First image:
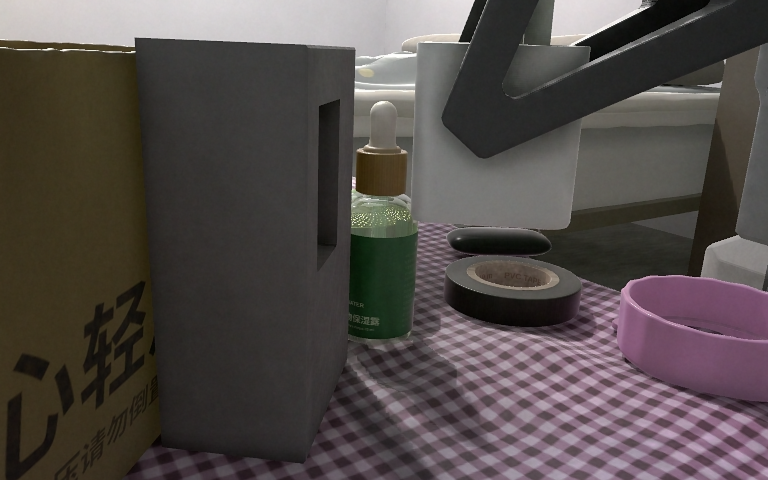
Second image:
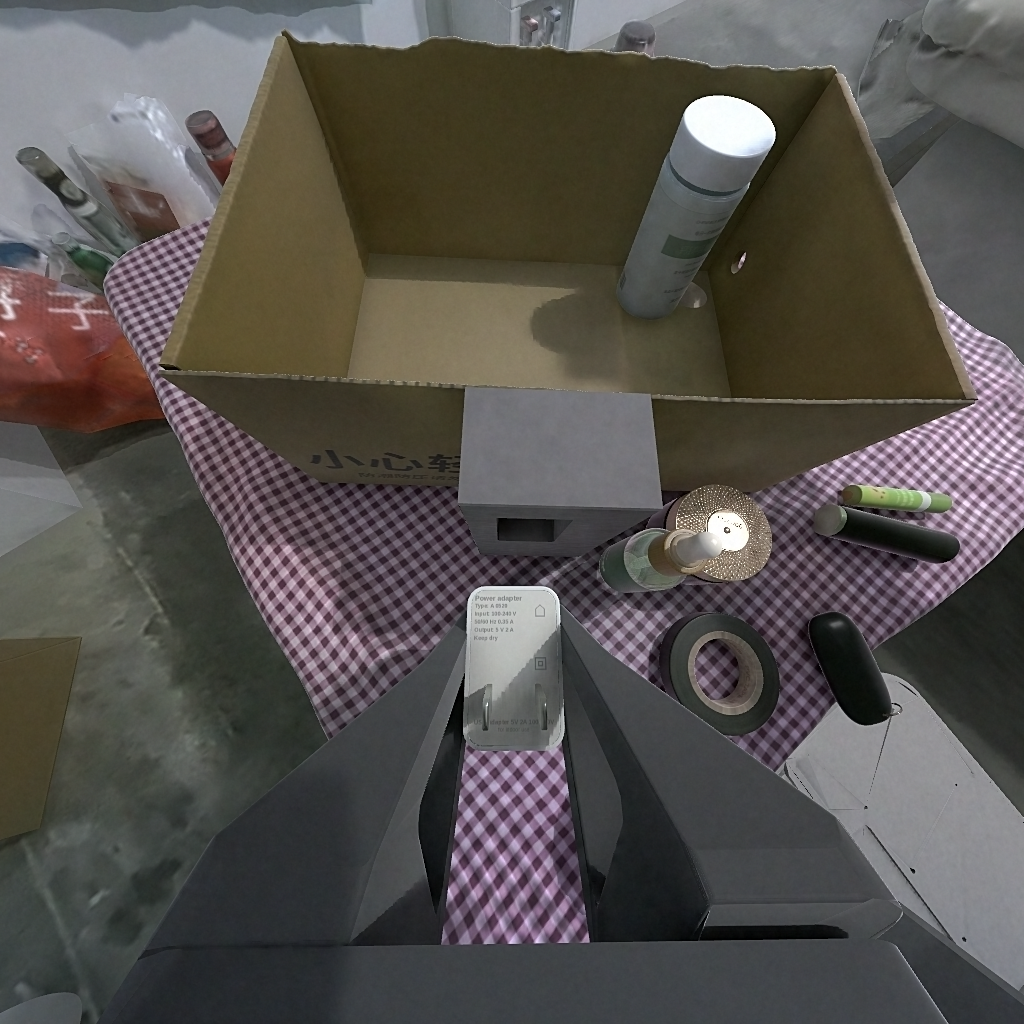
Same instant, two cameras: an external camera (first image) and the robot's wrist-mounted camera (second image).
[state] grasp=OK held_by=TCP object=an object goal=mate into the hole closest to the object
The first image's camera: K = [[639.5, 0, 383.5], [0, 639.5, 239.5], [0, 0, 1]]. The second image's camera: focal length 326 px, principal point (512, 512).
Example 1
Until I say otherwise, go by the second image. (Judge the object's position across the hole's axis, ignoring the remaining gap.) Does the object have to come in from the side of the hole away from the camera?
No
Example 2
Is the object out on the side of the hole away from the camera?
No
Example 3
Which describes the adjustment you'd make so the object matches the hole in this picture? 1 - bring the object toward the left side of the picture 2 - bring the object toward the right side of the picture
2
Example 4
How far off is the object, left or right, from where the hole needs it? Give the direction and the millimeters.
6.3 mm left
